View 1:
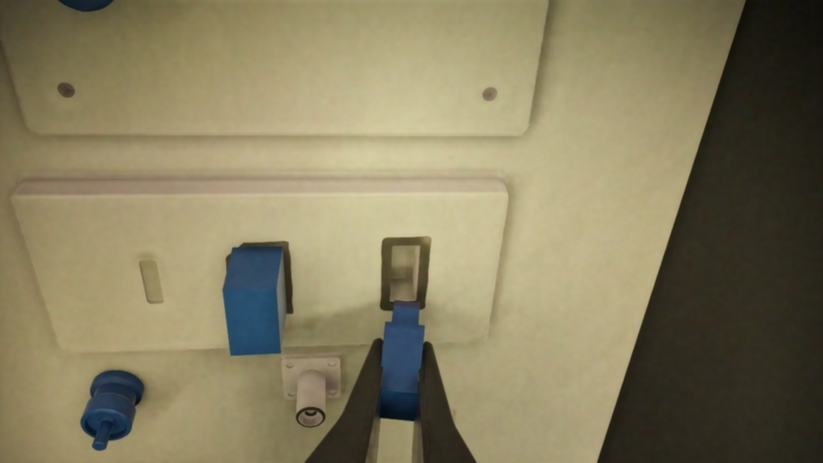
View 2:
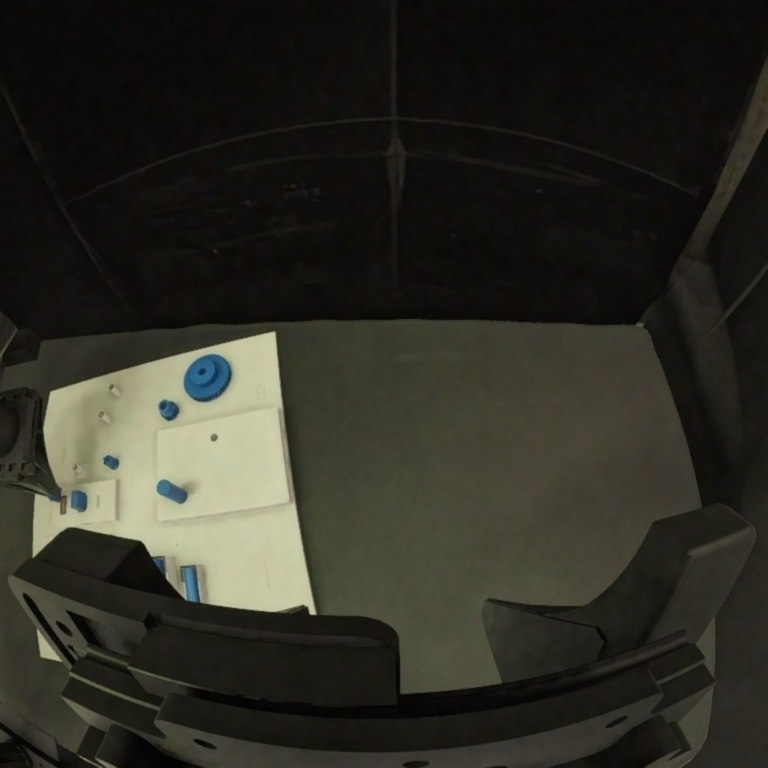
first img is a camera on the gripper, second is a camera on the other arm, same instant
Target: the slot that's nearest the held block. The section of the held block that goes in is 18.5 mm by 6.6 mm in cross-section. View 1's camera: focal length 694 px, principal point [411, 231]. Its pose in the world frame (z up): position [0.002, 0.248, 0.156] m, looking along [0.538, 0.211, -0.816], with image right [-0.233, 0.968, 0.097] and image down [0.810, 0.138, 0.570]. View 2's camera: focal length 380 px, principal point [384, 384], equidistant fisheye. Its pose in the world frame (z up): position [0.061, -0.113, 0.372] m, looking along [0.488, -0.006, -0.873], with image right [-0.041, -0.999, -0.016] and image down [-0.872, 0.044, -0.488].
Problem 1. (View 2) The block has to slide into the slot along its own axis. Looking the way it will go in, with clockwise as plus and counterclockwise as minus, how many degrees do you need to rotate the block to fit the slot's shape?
-2°
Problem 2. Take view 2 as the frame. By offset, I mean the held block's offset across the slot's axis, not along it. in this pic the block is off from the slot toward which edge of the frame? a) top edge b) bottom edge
a
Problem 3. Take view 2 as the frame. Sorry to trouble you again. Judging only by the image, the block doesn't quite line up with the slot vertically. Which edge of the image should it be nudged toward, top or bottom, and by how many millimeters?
Bottom, 9.4 mm
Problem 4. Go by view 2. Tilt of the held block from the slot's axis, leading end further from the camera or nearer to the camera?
further
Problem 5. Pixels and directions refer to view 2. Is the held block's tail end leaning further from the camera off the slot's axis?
no
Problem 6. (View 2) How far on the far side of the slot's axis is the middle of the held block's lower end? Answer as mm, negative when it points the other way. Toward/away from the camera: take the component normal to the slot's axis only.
2.6
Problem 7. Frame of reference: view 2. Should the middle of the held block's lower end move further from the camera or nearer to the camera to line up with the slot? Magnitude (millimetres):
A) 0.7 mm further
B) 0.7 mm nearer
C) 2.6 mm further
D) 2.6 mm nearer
D
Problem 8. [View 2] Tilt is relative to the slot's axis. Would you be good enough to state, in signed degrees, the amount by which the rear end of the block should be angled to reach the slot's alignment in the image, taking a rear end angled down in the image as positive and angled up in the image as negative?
+4°
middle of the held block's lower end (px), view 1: [404, 327]
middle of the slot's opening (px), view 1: [404, 275]
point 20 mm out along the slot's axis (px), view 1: [412, 327]
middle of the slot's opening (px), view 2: [63, 505]
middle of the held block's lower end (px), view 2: [59, 495]
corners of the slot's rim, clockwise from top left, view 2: [61, 497], [65, 497], [65, 512], [61, 512]
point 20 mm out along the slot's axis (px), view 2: [52, 500]
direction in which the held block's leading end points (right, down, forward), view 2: [-0.13, 0.53, 0.84]
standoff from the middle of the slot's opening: 9.5 mm
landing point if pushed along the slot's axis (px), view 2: [64, 497]
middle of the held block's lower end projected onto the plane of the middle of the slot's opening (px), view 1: [401, 303]
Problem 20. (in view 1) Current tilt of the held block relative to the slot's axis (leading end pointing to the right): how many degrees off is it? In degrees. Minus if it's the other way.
9
